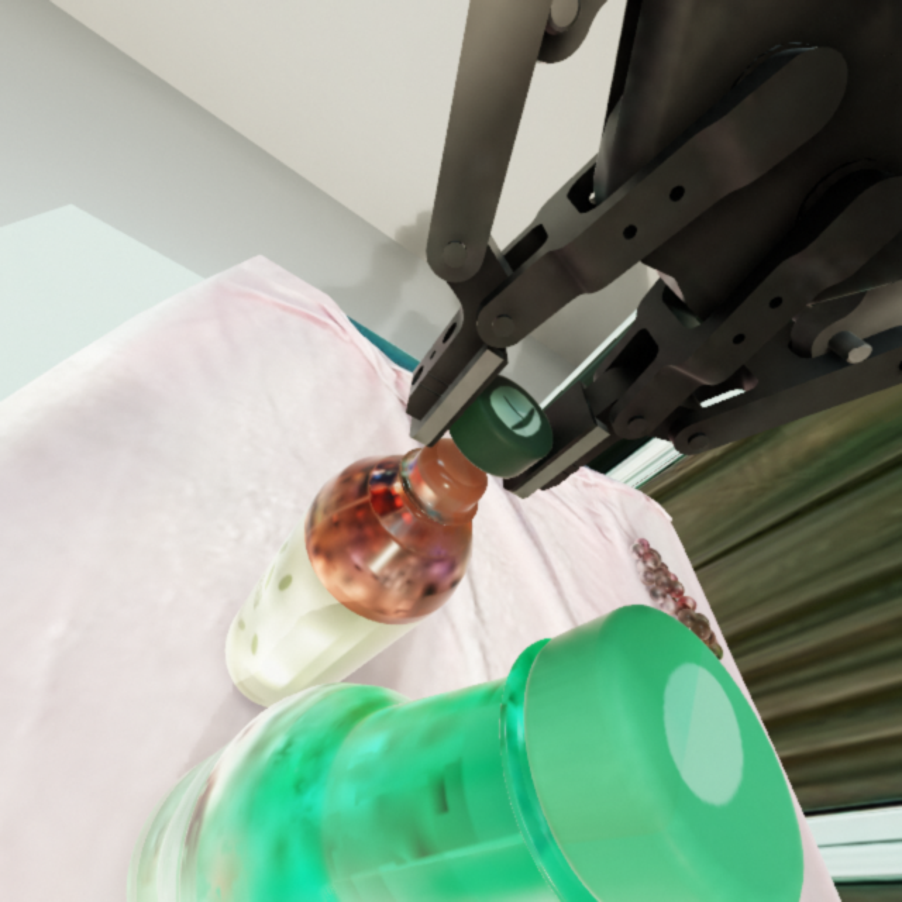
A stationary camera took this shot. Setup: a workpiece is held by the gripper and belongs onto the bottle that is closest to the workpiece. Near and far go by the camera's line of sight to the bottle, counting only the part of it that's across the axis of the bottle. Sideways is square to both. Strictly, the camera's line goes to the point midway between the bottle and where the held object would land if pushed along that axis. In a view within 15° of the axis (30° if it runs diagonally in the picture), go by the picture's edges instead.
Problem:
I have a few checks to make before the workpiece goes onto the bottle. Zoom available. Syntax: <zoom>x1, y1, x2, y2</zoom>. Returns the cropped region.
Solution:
<zoom>390, 370, 540, 520</zoom>
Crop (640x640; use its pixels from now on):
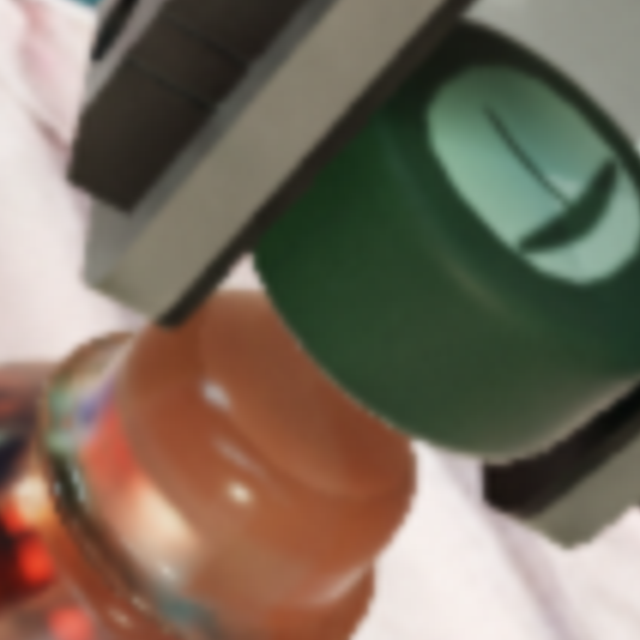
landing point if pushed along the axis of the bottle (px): (309, 381)
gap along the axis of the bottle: 11.4 mm
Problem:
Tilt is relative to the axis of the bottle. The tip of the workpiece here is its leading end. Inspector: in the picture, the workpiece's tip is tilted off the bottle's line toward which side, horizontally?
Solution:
Left
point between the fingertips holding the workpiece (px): (383, 293)
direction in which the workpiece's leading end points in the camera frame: [-0.57, 0.52, 0.64]
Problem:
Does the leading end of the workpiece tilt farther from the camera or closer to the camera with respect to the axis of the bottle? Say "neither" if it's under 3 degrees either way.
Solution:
farther
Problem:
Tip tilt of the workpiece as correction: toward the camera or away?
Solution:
As correction, the tip should be tilted 5.4° toward the camera.
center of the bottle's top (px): (315, 385)
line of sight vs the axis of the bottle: 55.9 degrees
